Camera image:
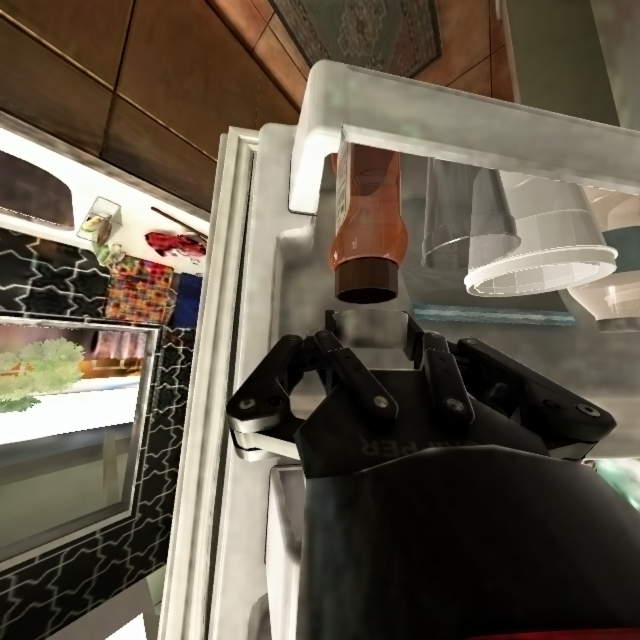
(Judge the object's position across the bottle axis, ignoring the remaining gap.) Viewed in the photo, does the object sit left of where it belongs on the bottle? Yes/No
No
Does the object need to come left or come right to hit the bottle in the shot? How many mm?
Left, 2.1 mm
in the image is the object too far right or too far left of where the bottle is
too far right
